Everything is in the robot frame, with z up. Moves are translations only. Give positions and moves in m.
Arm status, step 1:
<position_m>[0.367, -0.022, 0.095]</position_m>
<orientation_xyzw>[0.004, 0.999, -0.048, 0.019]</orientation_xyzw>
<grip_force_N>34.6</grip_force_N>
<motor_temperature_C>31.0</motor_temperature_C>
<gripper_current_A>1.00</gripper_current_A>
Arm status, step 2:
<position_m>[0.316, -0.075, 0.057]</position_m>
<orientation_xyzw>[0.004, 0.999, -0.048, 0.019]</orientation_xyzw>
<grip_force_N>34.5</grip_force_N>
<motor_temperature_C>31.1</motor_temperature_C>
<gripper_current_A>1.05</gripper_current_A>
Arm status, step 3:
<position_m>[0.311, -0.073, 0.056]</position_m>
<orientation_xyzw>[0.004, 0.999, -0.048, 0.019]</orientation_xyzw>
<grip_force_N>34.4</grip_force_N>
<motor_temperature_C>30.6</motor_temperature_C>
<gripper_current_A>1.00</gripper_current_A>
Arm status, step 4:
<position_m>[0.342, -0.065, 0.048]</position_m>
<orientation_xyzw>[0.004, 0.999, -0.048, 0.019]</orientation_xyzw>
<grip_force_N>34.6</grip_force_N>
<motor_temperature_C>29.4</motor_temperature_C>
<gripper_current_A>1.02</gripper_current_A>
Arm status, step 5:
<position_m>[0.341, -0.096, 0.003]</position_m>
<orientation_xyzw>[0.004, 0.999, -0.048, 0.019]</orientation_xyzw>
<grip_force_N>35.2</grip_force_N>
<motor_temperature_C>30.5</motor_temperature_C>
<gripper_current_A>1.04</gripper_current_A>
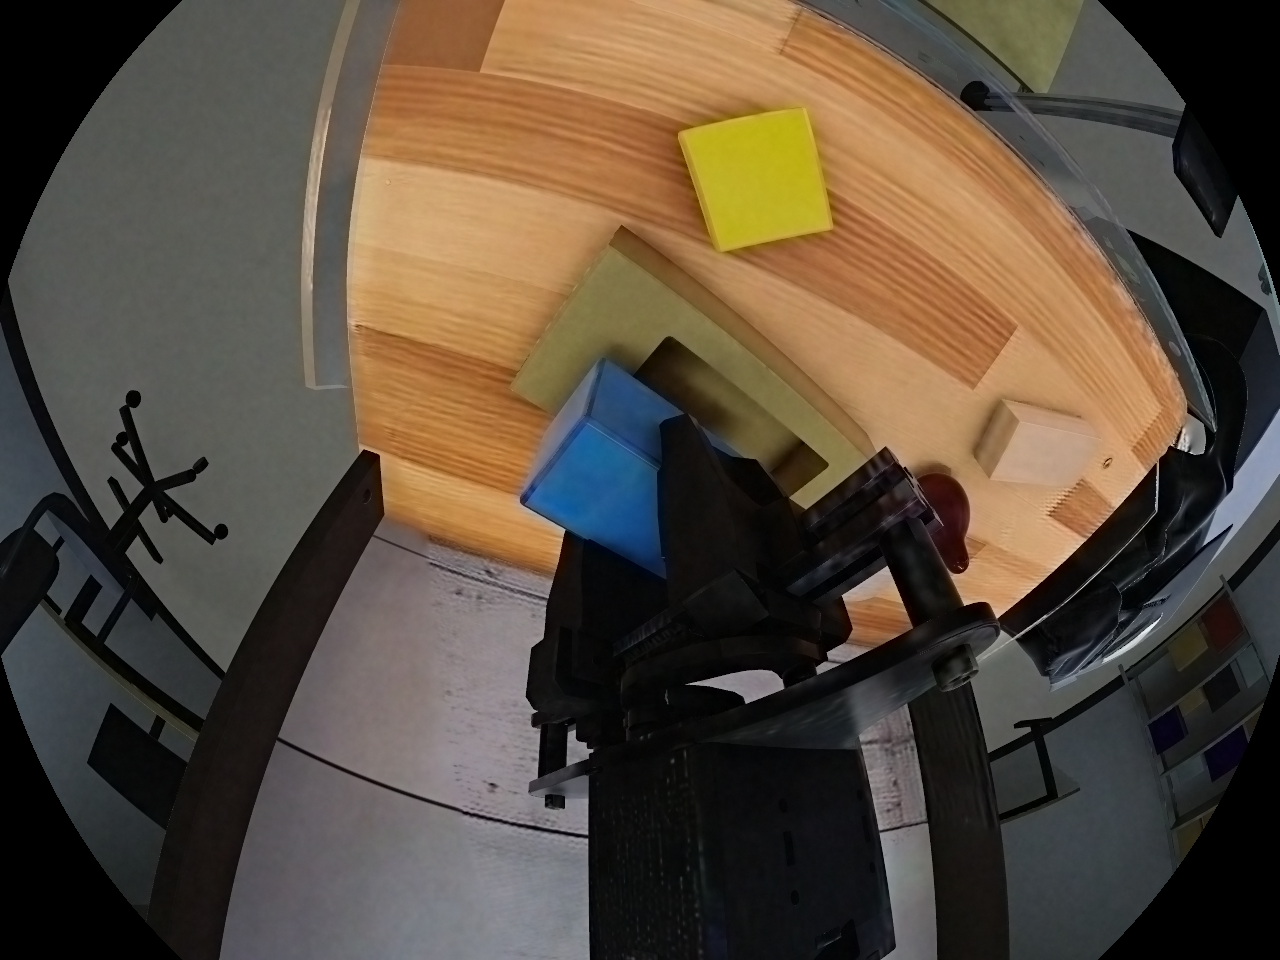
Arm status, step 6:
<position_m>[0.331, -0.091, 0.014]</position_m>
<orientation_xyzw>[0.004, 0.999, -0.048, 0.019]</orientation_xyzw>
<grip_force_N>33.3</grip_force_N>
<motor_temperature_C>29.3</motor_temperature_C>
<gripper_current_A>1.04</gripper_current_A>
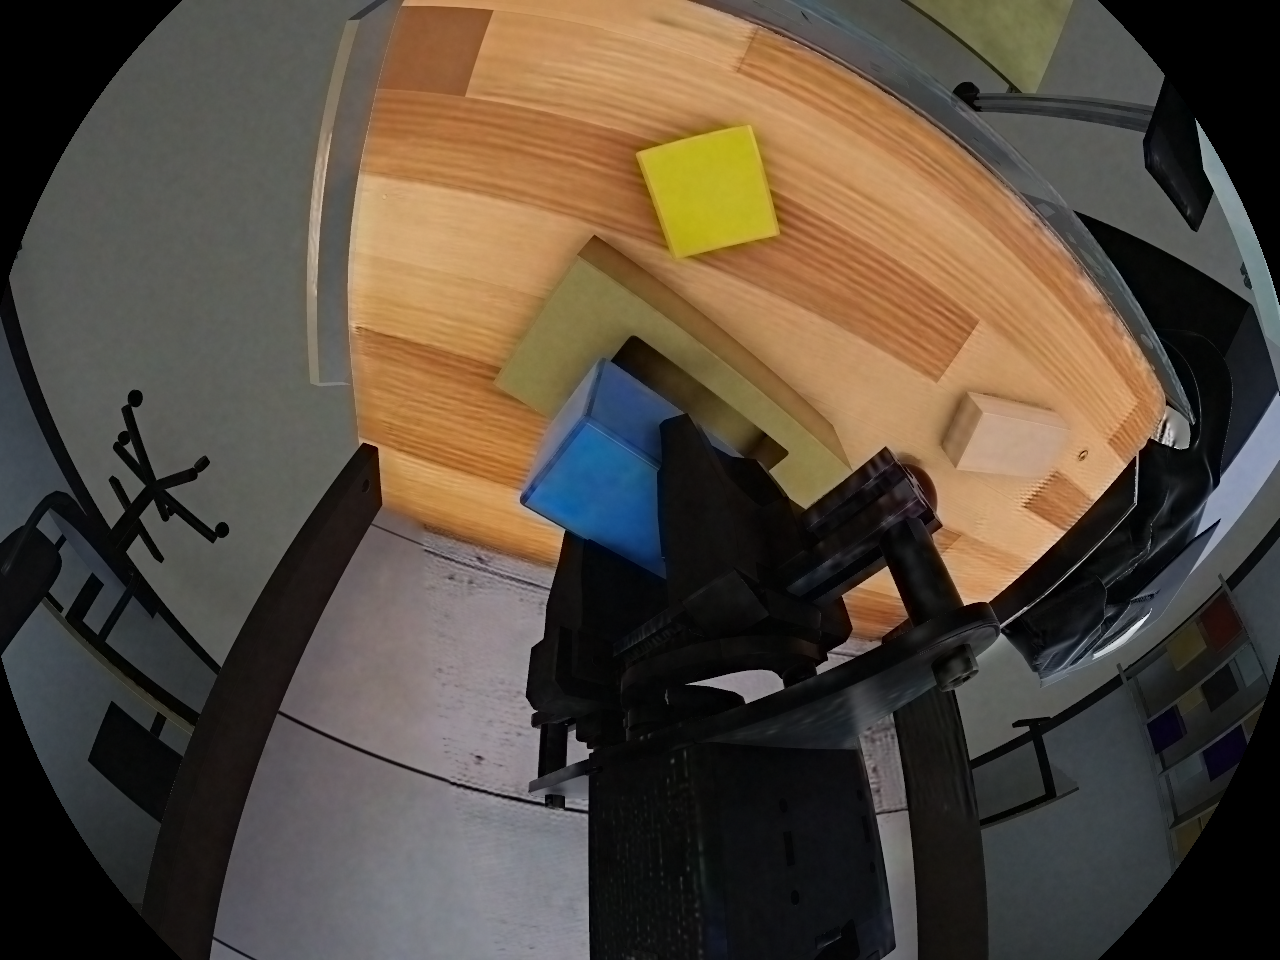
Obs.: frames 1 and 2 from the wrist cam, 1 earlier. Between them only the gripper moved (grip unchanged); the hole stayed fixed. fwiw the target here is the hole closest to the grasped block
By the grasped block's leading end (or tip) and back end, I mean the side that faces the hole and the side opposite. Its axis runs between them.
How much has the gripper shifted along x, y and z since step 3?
[0.020, -0.018, -0.042]
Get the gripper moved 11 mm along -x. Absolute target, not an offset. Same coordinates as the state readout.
[0.320, -0.091, 0.014]
